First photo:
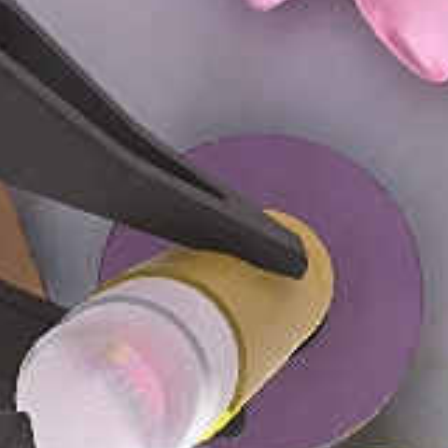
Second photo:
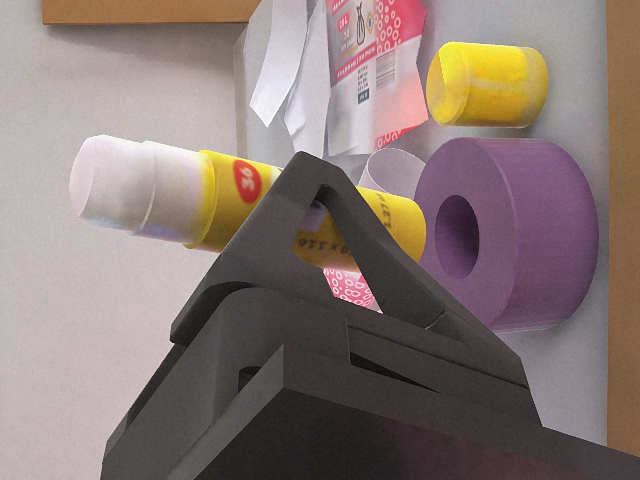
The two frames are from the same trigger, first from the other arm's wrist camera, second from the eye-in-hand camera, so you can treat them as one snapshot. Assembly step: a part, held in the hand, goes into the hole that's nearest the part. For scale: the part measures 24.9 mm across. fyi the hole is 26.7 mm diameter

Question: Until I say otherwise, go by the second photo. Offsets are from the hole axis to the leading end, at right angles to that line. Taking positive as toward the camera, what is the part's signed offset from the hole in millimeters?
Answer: -2.1 mm
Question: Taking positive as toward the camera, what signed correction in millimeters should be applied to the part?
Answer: +2.1 mm
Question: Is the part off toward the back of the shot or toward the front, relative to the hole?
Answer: Toward the back
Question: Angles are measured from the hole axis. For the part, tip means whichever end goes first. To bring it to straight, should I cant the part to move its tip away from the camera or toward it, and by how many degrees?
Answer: Tip toward the camera, 15.6°
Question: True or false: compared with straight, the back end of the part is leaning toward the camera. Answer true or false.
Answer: true
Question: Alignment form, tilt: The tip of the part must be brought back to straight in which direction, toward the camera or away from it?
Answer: The tip must be brought back 15.6° toward the camera.
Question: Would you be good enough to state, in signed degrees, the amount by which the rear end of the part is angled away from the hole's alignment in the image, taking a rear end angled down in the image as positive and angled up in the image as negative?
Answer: -9.9°
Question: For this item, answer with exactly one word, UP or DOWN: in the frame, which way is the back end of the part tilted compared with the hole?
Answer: UP
